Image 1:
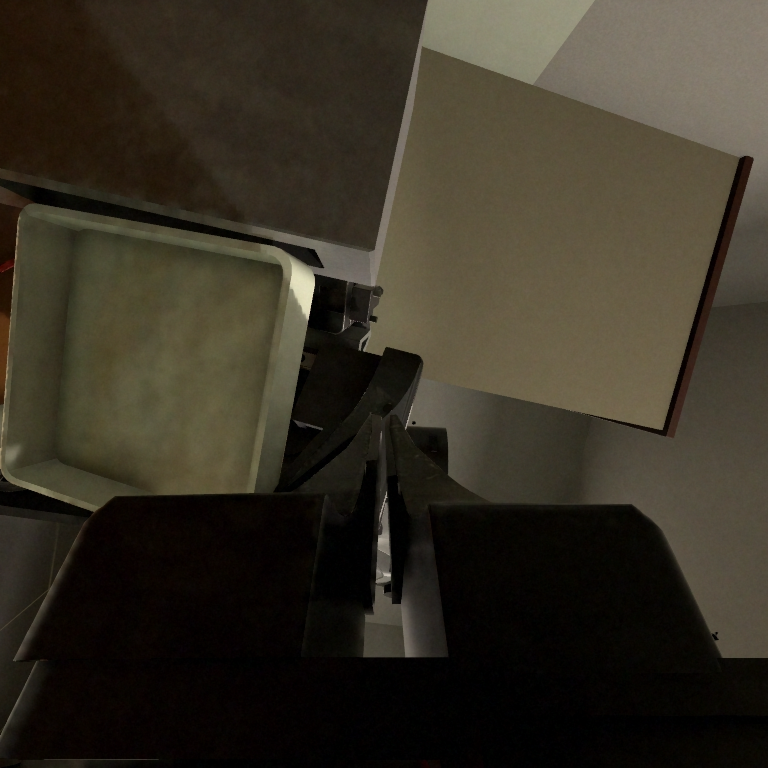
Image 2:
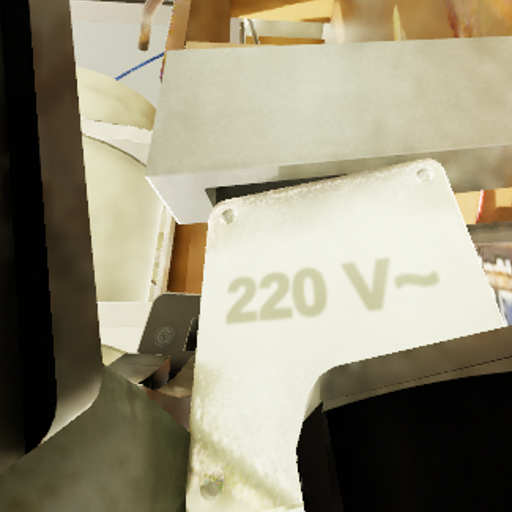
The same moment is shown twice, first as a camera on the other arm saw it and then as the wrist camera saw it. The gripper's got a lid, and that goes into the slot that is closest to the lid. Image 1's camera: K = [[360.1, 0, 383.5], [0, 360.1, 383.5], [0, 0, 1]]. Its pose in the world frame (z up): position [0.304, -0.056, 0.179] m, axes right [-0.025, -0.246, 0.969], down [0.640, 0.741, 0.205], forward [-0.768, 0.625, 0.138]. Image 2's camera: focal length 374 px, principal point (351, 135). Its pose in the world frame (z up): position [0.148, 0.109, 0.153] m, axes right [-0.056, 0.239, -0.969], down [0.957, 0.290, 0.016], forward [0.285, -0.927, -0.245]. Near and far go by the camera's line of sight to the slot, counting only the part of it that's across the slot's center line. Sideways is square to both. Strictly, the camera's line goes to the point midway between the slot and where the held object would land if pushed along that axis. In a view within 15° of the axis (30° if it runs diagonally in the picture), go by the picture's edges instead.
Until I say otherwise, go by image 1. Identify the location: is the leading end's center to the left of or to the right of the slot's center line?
Right
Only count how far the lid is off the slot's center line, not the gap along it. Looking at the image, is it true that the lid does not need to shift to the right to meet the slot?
Yes
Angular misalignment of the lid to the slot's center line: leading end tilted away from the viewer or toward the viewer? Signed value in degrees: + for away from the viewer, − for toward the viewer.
-4
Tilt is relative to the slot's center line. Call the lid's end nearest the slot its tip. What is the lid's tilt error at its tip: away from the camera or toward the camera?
The tip is off by 4° toward the camera.
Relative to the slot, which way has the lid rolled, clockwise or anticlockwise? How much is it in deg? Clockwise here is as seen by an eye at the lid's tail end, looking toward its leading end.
11° anticlockwise
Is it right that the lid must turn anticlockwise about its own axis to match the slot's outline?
No
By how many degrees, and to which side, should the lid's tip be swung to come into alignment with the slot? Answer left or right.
3 degrees, right
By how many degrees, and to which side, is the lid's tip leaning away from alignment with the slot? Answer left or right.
3 degrees, left
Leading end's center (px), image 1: (171, 233)
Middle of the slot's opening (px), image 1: (166, 225)
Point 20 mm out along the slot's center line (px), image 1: (152, 300)
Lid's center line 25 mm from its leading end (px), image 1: (159, 325)
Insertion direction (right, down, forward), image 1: [0.21, -0.98, -0.05]
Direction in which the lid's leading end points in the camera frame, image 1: [0.21, -0.97, -0.13]
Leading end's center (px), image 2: (327, 189)
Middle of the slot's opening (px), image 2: (328, 188)
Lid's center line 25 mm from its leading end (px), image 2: (337, 256)
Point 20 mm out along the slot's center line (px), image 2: (336, 241)
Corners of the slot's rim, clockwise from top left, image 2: (203, 188), (443, 164), (431, 188), (215, 211)
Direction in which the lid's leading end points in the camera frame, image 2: [-0.16, -0.75, 0.64]
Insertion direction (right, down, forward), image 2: [-0.16, -0.80, 0.58]
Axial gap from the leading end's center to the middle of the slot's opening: 1.4 mm
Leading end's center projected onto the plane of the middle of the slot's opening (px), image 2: (327, 186)
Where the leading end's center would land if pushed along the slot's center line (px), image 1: (171, 228)
